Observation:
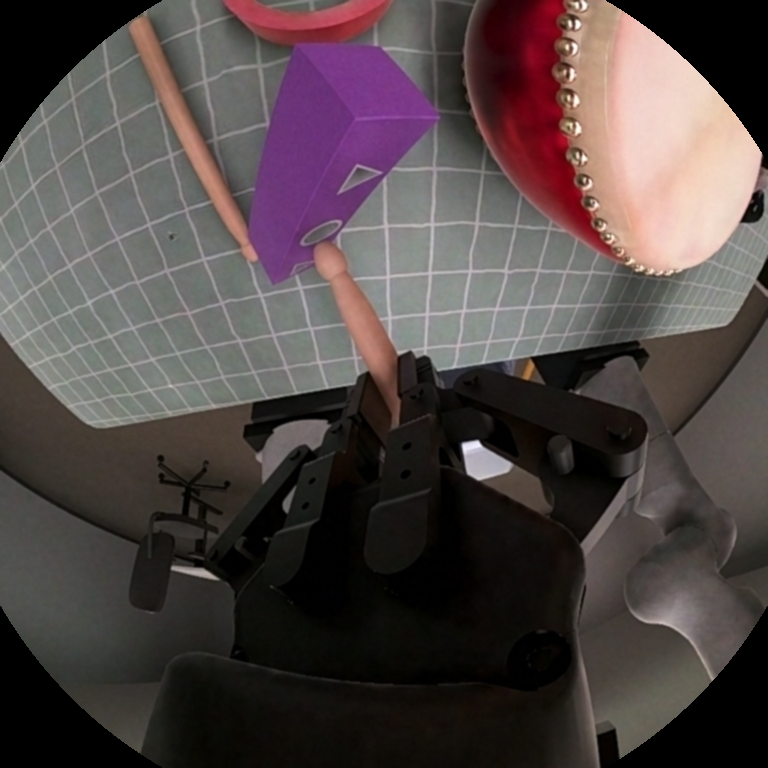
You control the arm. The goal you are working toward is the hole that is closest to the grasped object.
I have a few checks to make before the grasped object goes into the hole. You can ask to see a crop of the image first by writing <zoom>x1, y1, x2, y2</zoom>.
<zoom>220, 180, 380, 340</zoom>
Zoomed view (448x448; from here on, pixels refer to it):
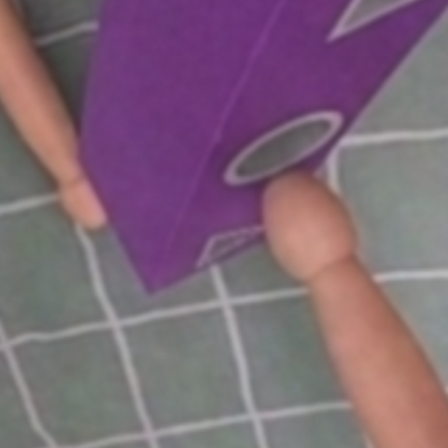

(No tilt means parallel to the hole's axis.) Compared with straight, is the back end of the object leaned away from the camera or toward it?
Toward the camera

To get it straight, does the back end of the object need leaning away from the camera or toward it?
Away from the camera

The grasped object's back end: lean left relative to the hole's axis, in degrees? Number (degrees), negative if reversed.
1

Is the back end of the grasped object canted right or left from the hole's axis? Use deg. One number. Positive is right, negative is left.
-1
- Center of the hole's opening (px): (283,148)
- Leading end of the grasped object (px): (281,176)
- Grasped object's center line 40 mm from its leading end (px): (389,381)
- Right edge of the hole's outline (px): (331,123)
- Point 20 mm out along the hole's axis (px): (338,246)
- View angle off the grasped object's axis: 69°
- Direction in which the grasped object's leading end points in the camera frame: [-0.46, -0.88, -0.14]
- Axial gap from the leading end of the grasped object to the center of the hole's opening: 4.3 mm
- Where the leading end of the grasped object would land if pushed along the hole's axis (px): (270,155)
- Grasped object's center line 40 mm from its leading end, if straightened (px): (394,379)
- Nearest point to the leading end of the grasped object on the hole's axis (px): (295,168)
